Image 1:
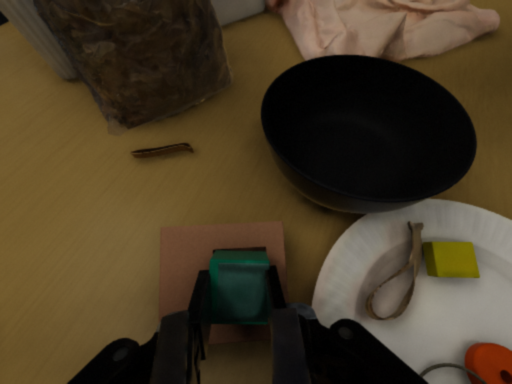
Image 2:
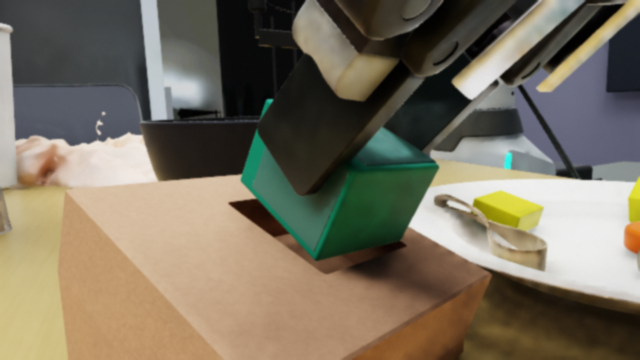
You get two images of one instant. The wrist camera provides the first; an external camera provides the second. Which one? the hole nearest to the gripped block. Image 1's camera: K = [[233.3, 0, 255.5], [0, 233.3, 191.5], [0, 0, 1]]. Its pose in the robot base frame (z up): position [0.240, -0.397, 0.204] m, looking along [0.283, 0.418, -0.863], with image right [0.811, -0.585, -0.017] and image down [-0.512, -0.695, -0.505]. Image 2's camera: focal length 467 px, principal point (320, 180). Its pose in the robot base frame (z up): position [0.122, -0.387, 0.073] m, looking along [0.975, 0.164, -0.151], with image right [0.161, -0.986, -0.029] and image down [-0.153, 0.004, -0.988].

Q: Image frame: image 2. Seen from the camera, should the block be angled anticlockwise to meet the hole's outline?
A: Yes
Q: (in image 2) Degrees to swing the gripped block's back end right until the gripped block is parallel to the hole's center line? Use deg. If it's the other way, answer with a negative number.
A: -6
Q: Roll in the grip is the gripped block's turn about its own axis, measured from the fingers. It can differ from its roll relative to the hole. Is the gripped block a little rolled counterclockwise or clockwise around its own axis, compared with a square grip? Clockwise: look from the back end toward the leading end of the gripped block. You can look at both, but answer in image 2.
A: Clockwise
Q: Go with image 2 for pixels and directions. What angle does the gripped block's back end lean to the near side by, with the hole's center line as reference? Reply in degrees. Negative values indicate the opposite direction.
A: +6
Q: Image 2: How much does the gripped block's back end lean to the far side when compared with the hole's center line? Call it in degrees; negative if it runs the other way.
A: -6
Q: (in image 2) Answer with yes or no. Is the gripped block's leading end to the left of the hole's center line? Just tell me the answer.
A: Yes
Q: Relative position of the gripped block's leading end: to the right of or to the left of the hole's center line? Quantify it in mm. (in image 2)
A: 0.7 mm left
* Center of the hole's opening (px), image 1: (240, 277)
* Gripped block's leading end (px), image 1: (239, 277)
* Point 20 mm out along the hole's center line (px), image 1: (240, 282)
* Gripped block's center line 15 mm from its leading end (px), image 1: (239, 285)
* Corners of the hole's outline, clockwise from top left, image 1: (212, 249), (266, 246), (270, 305), (213, 309)
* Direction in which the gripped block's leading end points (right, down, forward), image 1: [-0.04, 0.04, 1.00]
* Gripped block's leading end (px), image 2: (320, 211)
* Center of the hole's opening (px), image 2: (319, 224)
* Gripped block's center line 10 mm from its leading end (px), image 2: (333, 181)
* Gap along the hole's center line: 3.9 mm
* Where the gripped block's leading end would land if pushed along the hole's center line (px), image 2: (317, 224)
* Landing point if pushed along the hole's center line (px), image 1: (240, 276)
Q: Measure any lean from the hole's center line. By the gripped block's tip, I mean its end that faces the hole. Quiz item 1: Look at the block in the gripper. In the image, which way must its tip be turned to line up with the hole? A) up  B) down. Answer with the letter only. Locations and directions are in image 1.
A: B
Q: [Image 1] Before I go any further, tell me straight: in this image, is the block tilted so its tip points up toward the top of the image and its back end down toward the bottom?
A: Yes
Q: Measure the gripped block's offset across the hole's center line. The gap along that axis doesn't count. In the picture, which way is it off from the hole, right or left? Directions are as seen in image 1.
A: left
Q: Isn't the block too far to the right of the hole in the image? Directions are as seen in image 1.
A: No
